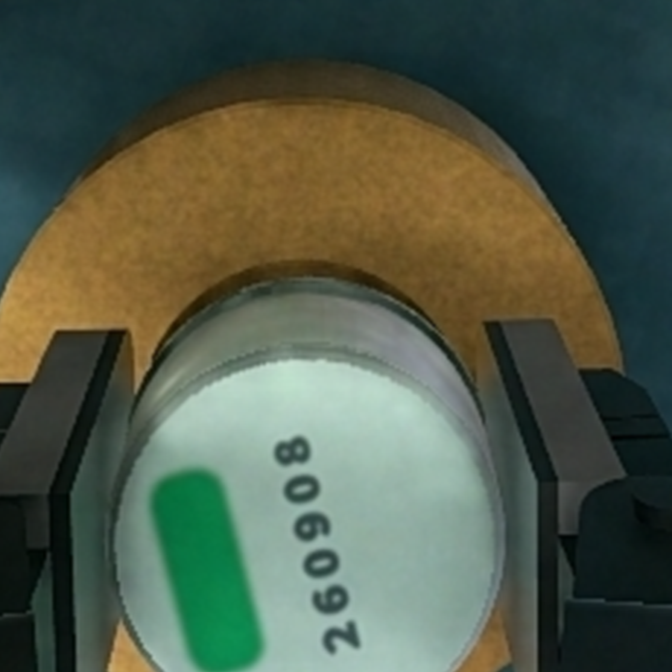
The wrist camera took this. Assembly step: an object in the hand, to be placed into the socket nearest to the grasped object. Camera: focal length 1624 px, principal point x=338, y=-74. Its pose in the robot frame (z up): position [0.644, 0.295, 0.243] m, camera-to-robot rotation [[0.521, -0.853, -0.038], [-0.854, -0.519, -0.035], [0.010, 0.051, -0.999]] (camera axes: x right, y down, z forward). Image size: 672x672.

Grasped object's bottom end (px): x=307, y=456
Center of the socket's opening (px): x=302, y=422
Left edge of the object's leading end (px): x=124, y=451
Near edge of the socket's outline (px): x=307, y=259
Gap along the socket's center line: 30.3 mm
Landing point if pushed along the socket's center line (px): x=309, y=353
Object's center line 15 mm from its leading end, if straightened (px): x=305, y=524

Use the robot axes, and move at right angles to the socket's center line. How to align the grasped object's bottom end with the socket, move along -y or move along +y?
-y

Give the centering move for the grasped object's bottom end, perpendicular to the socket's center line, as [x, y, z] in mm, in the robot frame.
[-7.0, -3.3, 0.0]

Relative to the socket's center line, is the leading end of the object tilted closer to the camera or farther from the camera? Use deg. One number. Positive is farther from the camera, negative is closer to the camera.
0.6

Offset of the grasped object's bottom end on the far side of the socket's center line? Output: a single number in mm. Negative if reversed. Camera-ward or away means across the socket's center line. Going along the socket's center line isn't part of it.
-7.7

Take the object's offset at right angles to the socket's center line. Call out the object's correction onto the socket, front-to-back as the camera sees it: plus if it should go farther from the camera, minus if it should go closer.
+7.7 mm

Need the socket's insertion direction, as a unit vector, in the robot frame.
[0.00, 0.00, -1.00]

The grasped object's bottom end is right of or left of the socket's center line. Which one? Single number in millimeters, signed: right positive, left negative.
0.5

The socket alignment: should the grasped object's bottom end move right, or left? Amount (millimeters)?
0.5 mm left
